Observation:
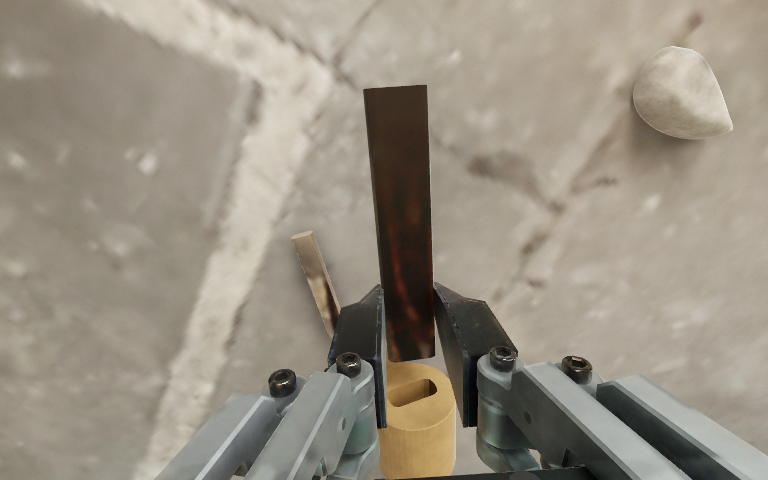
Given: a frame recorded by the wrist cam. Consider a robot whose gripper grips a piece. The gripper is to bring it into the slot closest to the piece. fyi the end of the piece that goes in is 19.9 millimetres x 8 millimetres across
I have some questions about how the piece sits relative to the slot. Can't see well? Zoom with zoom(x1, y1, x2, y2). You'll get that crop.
zoom(260, 110, 600, 450)
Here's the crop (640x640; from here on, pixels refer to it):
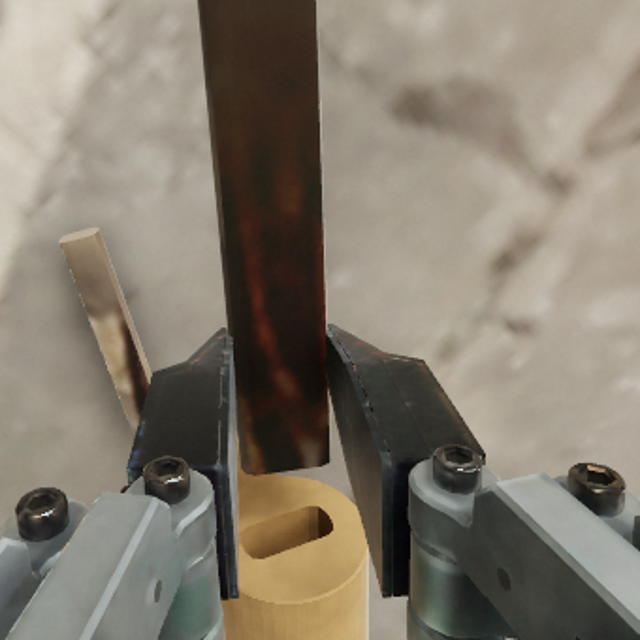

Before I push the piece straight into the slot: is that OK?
Not yet. Twist the piece 13.3° counterclockwise, as seen from its tail end. Then guide it straight in.

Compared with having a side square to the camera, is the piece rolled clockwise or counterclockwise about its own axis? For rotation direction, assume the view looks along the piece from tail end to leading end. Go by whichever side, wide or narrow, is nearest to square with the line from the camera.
counterclockwise

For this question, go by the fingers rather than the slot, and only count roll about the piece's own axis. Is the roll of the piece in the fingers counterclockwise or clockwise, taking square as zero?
counterclockwise

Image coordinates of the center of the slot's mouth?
(286, 531)

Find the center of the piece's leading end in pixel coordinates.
(285, 459)

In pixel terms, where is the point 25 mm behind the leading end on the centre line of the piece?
(279, 359)

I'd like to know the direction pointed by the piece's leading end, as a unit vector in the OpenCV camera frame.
[0.08, 0.93, 0.35]

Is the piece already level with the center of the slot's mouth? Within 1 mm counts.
no

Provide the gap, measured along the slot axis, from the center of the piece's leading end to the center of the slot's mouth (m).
0.0206

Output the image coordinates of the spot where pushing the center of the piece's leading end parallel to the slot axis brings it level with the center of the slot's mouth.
(289, 532)

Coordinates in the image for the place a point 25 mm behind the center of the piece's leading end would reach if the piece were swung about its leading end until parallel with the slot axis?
(280, 359)

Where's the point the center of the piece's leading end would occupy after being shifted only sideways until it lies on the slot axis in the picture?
(282, 458)
